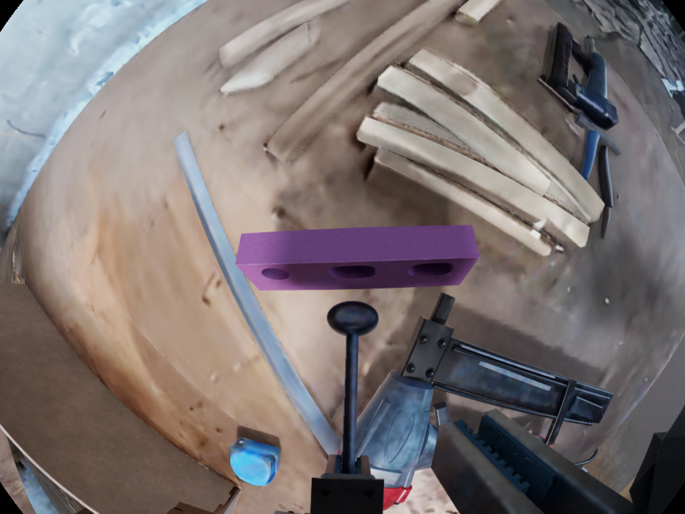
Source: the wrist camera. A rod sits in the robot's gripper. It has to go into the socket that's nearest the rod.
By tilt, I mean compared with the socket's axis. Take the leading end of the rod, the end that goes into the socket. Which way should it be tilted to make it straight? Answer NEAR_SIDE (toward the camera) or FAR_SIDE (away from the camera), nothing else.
NEAR_SIDE

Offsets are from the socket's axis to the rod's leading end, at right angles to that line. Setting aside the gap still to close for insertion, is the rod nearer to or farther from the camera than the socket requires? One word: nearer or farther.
nearer

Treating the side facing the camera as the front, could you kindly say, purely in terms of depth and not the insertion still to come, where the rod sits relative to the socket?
In front of it
